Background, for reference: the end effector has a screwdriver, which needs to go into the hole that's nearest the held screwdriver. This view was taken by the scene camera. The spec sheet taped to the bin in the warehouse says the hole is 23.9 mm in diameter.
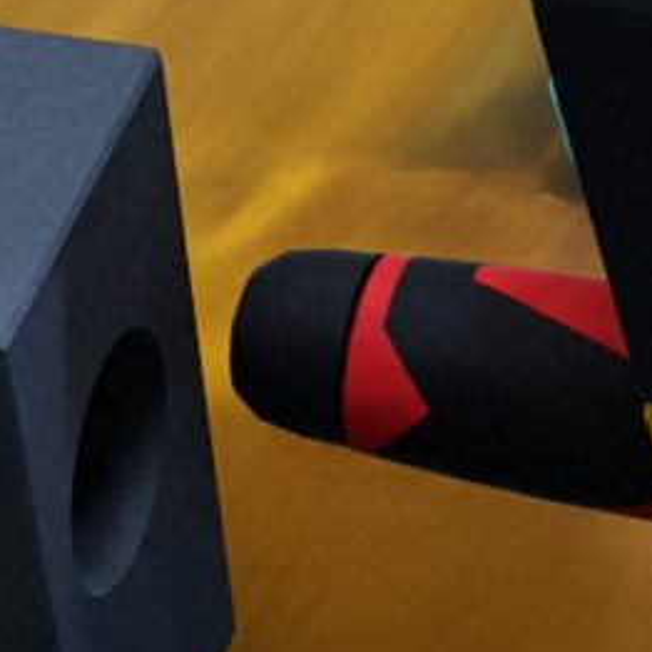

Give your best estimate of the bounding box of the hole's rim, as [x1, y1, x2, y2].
[71, 325, 166, 595]

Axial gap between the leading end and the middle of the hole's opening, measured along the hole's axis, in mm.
5 mm

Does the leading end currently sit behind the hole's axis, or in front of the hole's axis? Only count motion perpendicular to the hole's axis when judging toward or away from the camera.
behind

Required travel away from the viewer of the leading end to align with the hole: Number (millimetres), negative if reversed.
-11

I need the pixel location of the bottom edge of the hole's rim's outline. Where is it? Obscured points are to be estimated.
(98, 595)

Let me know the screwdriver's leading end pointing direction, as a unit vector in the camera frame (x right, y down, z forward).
[-0.95, -0.19, 0.23]

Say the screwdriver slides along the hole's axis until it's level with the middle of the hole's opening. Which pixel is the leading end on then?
(183, 318)

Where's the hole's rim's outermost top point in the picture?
(142, 325)

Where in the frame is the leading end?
(238, 327)

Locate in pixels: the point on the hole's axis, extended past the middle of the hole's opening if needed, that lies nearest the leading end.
(176, 470)

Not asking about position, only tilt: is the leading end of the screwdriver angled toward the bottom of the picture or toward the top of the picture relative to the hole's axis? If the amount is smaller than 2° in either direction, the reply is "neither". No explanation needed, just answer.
neither

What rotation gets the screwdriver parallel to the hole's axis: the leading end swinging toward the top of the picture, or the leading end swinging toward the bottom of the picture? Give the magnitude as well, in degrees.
down, 1°

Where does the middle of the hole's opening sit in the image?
(120, 460)
